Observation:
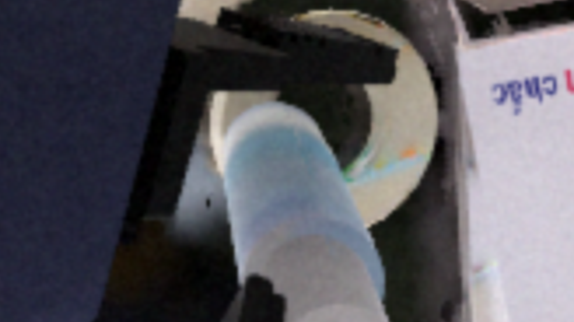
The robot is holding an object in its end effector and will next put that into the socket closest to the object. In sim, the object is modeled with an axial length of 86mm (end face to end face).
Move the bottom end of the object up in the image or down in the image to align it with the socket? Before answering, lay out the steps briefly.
Leading end at (273, 152), socket at (331, 123)
Gap along the axis ≈ 6.6 mm
Pushed straight in, it lands at (268, 150)
Its miss has a component of 25.4 px down in the image
Scale that way ≈ 4.73 px/mm
Offset = 25.4 / 4.73 = 5.4 mm
Answer: up

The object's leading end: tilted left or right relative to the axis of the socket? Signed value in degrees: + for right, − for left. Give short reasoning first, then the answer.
Leading end at (273, 152)
50 mm back along its center line: (303, 251)
If it were straight, that would be at (332, 178)
The difference has a component of 26.9 px left
At about 6.16 px/mm, that's 26.9 / 6.16 = 4.4 mm
Its tail end leans asin(4.4 / 50) = 5° that way, so its leading end points right
Answer: +5

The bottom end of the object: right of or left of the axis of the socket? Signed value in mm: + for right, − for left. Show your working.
Leading end at (273, 152), socket at (331, 123)
Gap along the axis ≈ 6.6 mm
Pushed straight in, it lands at (268, 150)
Its miss has a component of 63.9 px left
Scale that way ≈ 4.64 px/mm
Offset = 63.9 / 4.64 = 13.8 mm
Answer: -13.8

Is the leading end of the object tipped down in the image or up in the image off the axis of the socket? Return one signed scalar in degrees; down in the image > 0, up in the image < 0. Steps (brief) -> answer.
Leading end at (273, 152)
50 mm back along its center line: (303, 251)
If it were straight, that would be at (332, 178)
The difference has a component of 73.0 px down in the image
At about 6.27 px/mm, that's 73.0 / 6.27 = 11.6 mm
Its tail end leans asin(11.6 / 50) = 13° that way, so its leading end points up in the image
Answer: -13
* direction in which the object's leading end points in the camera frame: [-0.16, -0.28, 0.94]
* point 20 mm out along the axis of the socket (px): (356, 129)
